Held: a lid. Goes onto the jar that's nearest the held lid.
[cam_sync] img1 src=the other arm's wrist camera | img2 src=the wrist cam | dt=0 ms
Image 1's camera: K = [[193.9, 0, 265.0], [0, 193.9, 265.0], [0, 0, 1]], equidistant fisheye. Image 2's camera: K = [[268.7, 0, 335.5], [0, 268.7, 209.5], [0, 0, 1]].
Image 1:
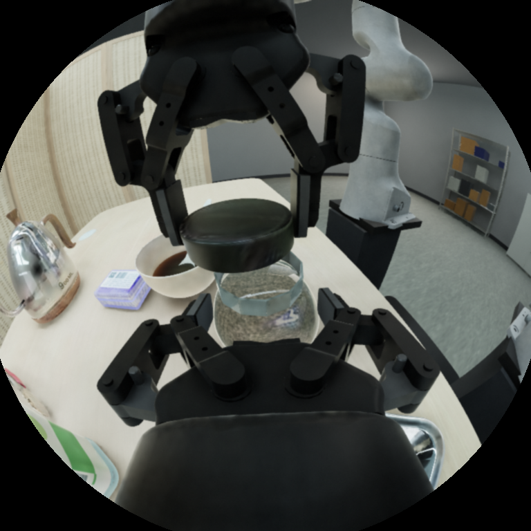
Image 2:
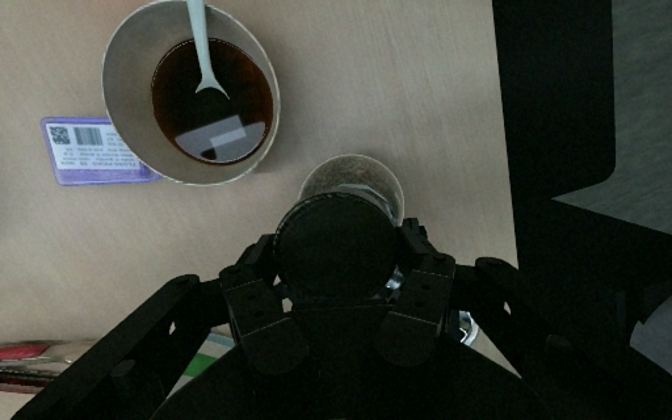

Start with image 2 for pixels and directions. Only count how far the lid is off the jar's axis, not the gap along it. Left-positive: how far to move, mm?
-10.2 mm
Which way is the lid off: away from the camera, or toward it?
toward
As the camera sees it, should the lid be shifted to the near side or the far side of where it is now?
the far side
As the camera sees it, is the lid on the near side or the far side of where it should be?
the near side
